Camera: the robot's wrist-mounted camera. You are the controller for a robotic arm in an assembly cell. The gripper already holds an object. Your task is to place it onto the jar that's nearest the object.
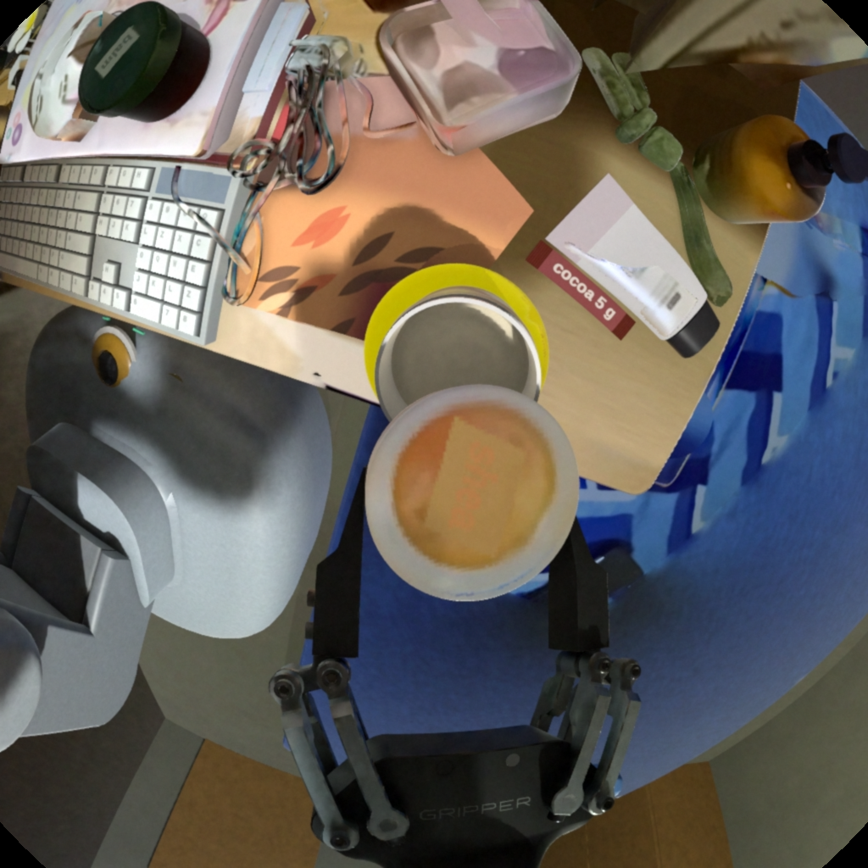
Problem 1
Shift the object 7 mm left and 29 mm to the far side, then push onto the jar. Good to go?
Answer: Not yet. That move goes the wrong way. Swing the object's rear end 15 degrees left and 21 degrees to the far side, pivoting on its leading end. Move the object 7 mm left and 29 mm to the near side. Then guide it straight on.
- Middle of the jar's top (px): (457, 382)
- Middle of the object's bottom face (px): (468, 489)
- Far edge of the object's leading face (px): (468, 582)
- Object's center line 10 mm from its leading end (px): (476, 495)
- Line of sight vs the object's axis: 19 degrees
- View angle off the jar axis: 17 degrees
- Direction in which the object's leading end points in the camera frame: [-0.18, -0.07, 0.98]
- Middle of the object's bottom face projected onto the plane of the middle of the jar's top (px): (469, 455)
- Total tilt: 26 degrees
